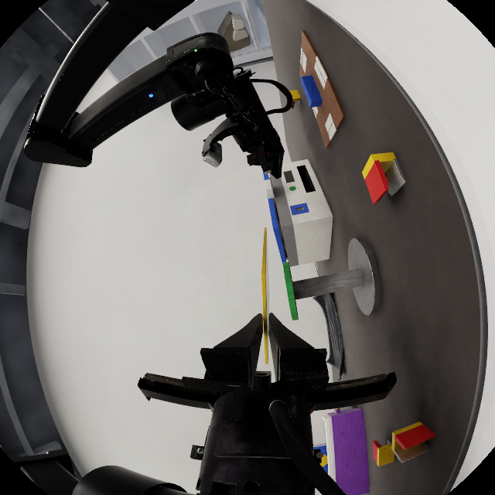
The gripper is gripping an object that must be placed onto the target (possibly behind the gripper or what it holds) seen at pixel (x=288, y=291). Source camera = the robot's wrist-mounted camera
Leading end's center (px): [267, 287]
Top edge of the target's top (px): [283, 262]
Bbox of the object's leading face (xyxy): [265, 227, 269, 364]
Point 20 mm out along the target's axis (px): [272, 294]
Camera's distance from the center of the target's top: 26.9 cm
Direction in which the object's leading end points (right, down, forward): [0.99, -0.04, -0.11]
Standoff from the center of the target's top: 21 mm
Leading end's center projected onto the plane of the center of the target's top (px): [286, 284]
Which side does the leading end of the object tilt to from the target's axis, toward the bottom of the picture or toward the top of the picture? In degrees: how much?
8° down
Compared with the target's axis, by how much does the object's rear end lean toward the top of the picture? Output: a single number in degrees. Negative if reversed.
8
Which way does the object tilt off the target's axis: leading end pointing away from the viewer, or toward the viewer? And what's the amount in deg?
6° away
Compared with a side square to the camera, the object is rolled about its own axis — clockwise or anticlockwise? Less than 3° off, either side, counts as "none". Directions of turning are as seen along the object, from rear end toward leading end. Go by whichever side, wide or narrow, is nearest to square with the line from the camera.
Clockwise
